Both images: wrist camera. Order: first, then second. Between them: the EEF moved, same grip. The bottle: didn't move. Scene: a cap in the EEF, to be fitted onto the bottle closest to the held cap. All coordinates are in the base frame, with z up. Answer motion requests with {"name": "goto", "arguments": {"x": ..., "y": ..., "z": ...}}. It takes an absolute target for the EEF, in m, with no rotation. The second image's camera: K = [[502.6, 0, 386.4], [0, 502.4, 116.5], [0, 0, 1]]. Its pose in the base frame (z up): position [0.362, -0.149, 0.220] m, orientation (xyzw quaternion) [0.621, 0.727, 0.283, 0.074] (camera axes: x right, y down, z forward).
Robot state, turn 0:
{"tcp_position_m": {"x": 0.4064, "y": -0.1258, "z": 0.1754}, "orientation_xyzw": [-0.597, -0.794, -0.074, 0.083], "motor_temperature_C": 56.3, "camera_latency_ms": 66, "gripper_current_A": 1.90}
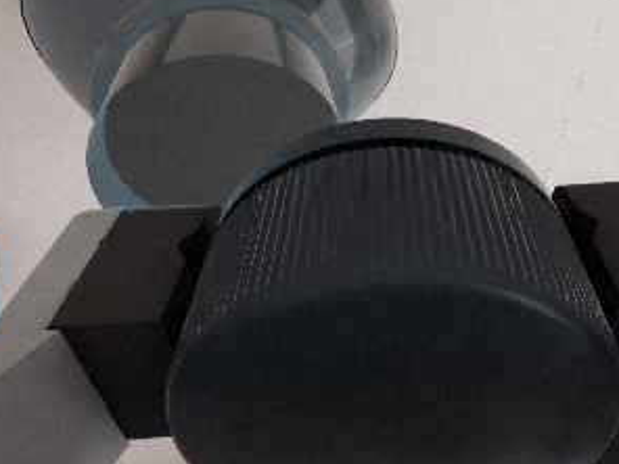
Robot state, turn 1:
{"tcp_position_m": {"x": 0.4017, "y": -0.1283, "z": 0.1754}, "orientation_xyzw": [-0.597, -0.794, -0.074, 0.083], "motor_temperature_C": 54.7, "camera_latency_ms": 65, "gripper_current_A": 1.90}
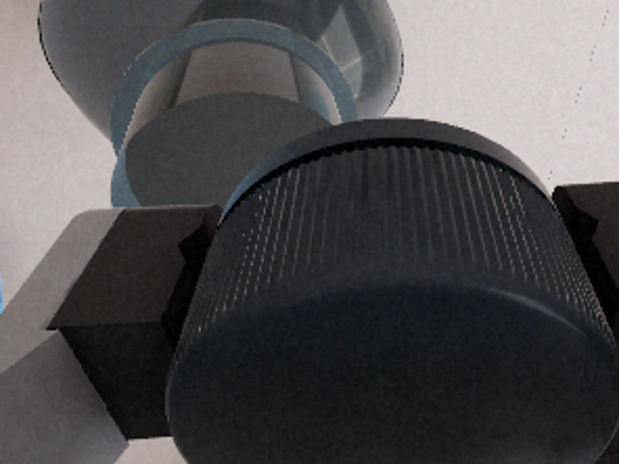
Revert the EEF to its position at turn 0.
{"name": "goto", "arguments": {"x": 0.4064, "y": -0.1258, "z": 0.1754}}

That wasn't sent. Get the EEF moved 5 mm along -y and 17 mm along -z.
{"name": "goto", "arguments": {"x": 0.4017, "y": -0.1333, "z": 0.1584}}
